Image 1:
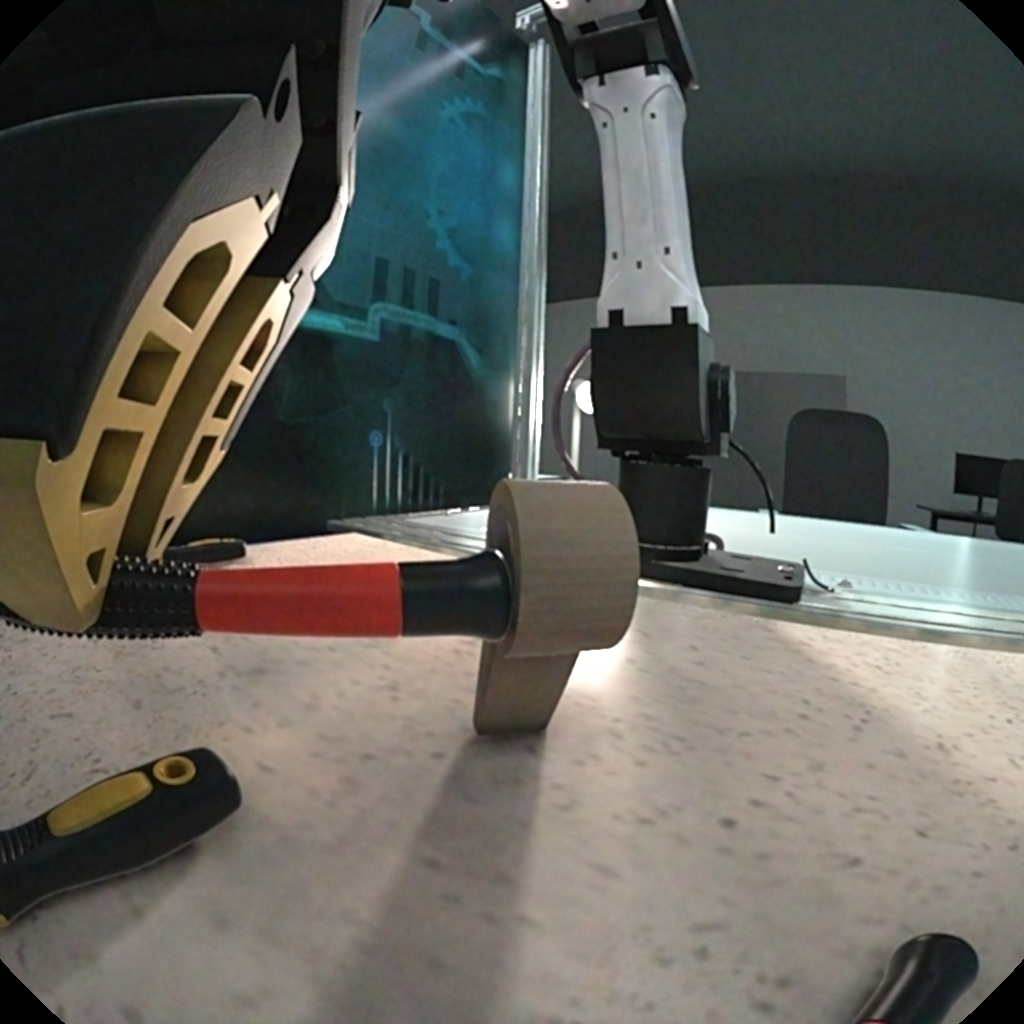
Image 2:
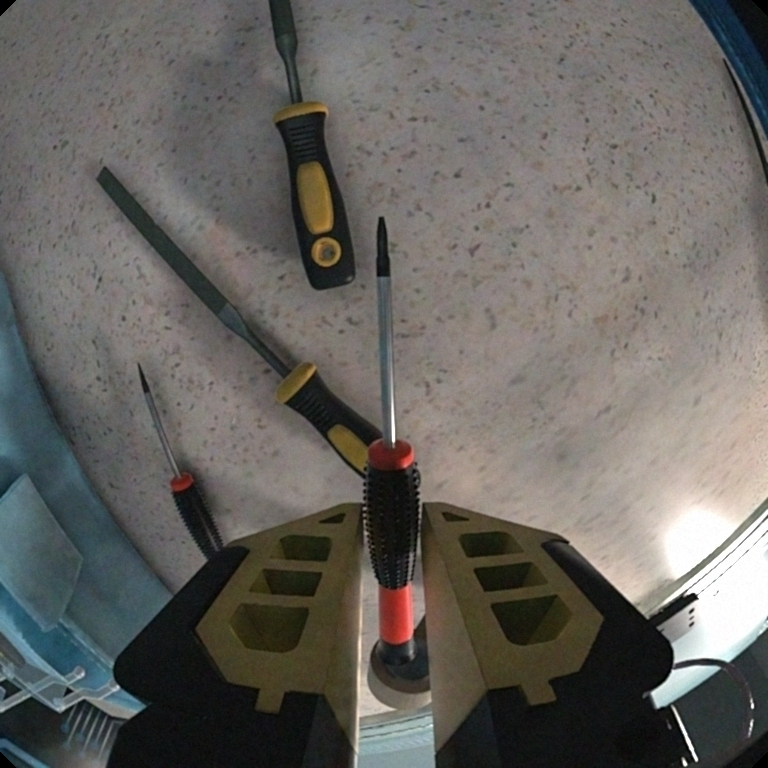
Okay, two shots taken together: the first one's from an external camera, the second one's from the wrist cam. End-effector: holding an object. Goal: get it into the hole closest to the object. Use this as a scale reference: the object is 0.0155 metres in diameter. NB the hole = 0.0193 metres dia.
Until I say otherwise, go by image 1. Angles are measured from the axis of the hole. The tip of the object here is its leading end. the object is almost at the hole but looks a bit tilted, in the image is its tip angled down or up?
its tip is angled up.
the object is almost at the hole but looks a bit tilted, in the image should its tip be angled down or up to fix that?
its tip should be angled down.
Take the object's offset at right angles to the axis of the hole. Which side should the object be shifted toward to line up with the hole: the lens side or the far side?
the far side
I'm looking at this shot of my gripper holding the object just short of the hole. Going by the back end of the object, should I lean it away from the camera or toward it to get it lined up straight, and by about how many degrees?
Away from the camera, 7°
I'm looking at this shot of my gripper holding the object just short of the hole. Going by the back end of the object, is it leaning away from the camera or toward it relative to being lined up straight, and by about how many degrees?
Toward the camera, 7°
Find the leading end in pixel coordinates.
(500, 595)
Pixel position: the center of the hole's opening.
(499, 568)
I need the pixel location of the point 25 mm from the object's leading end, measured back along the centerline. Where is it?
(348, 600)
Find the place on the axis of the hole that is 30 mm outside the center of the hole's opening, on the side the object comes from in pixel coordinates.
(328, 567)
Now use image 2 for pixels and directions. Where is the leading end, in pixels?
(396, 651)
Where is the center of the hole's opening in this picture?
(410, 659)
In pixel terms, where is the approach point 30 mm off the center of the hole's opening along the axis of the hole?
(423, 620)
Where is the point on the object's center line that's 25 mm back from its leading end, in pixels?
(395, 619)
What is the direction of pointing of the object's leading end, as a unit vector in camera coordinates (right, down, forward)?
[0.04, 0.94, 0.34]
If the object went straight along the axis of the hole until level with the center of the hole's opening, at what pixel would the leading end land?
(396, 652)
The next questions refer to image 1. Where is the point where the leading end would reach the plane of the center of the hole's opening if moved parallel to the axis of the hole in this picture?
(505, 595)
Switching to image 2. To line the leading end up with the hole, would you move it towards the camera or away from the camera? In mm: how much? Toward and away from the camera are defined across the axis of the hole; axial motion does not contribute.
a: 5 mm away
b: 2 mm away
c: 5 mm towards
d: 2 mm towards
d
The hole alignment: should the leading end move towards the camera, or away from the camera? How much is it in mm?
2 mm towards
